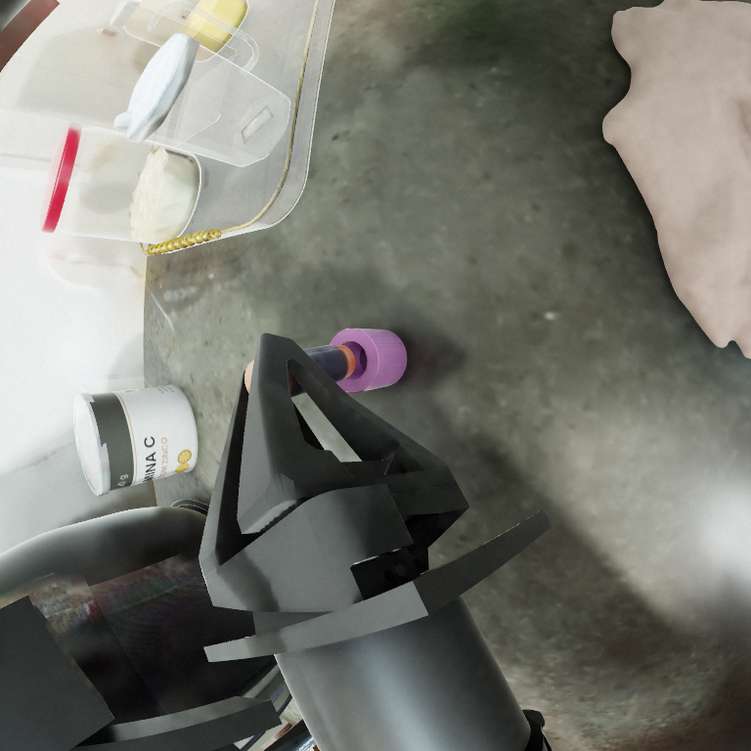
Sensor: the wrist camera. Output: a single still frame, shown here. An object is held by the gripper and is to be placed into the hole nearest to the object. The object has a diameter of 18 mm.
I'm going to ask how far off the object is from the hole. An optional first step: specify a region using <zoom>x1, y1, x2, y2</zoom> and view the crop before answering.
<zoom>230, 300, 380, 450</zoom>
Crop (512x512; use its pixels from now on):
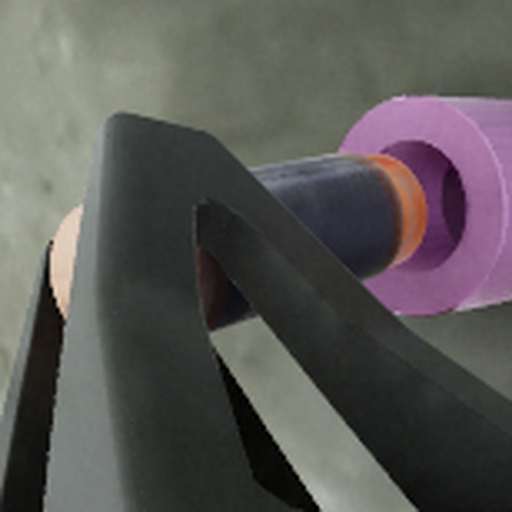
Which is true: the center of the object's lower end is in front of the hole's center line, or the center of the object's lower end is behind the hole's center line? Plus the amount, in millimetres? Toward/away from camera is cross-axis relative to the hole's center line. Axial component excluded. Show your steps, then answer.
Leading end at (379, 210), hole at (411, 207)
Gap along the axis ≈ 7.7 mm
Pushed straight in, it lands at (410, 207)
Its miss has a component of 0.9 px away from the viewer
Scale that way ≈ 5.45 px/mm
Offset = 0.9 / 5.45 = 0.2 mm
So: Behind, 0.2 mm
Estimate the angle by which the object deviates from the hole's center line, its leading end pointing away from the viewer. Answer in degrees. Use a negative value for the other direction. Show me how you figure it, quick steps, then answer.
If it were straight, the object would be seen about 37° from end-on
It's seen about 32° from end-on
Its tail end leans 37 - 32 = 5° toward the viewer, so its leading end points away from the viewer
So: 5
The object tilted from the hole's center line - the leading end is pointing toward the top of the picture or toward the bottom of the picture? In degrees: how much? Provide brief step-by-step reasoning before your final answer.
Leading end at (379, 210)
30 mm back along its center line: (253, 241)
If it were straight, that would be at (235, 222)
The difference has a component of 19.9 px toward the bottom of the picture
At about 8.09 px/mm, that's 19.9 / 8.09 = 2.5 mm
Its tail end leans asin(2.5 / 30) = 5° that way, so its leading end points toward the top of the picture
So: Up, 5 degrees
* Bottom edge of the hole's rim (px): (416, 274)
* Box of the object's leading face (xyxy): [331, 152, 428, 266]
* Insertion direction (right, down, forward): [0.53, -0.08, 0.85]
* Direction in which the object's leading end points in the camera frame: [0.44, -0.16, 0.88]
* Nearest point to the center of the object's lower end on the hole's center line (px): (380, 209)
